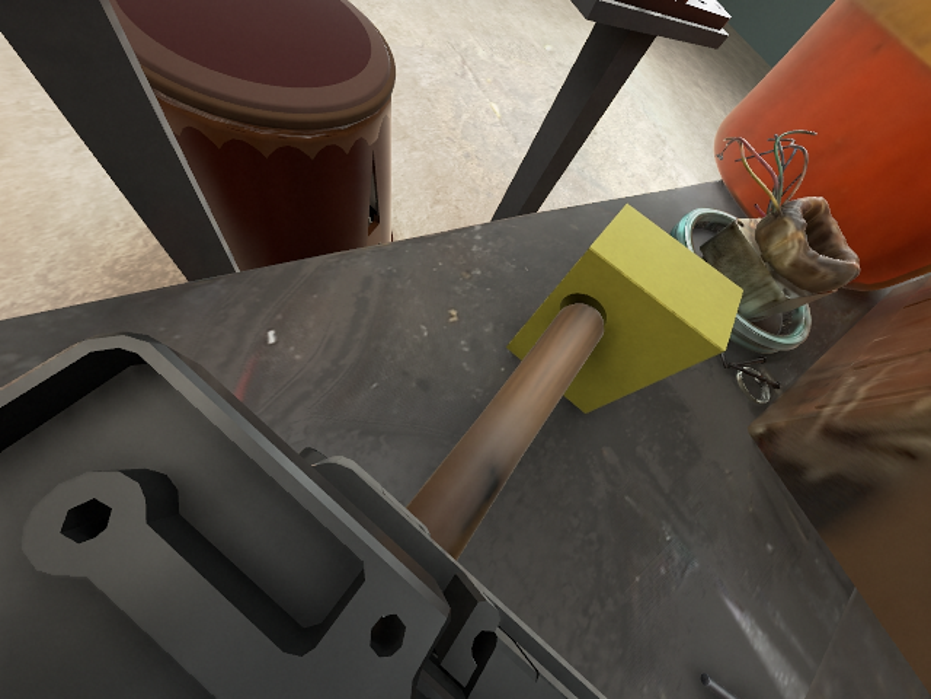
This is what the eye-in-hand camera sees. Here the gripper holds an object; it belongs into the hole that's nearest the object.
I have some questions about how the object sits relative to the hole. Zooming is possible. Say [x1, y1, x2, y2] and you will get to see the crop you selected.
[470, 270, 650, 450]
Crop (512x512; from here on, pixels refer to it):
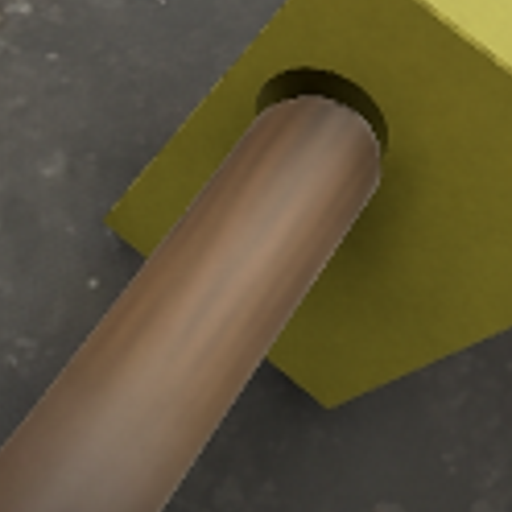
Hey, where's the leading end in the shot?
[327, 136]
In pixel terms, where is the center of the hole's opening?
[318, 125]
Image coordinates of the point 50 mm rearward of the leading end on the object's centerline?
[169, 354]
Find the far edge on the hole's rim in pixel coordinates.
[290, 166]
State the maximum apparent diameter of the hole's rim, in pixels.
140 px
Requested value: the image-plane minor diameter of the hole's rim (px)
104 px
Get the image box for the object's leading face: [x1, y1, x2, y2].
[275, 91, 383, 179]
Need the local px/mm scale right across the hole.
6.2
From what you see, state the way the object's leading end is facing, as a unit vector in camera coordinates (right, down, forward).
[0.61, -0.66, 0.44]
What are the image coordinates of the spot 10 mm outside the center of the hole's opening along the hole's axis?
[293, 161]
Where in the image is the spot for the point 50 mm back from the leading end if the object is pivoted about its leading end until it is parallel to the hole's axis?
[180, 346]
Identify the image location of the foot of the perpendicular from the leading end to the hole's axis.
[315, 129]
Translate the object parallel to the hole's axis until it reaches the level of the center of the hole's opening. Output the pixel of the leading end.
[330, 132]
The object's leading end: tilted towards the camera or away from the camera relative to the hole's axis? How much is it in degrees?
Towards, 4°
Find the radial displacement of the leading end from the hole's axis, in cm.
0.2 cm
